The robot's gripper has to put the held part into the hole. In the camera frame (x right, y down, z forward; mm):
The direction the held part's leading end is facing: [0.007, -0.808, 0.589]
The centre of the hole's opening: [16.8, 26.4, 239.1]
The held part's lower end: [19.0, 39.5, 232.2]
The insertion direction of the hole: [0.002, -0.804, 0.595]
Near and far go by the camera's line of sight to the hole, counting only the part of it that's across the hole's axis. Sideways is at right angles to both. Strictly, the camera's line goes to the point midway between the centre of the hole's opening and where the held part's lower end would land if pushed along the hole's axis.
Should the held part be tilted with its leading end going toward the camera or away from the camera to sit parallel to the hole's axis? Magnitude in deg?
0°
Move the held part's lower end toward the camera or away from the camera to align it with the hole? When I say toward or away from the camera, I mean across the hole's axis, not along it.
Toward
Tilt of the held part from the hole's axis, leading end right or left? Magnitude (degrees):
0°
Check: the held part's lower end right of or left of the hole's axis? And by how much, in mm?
Right, 2.0 mm
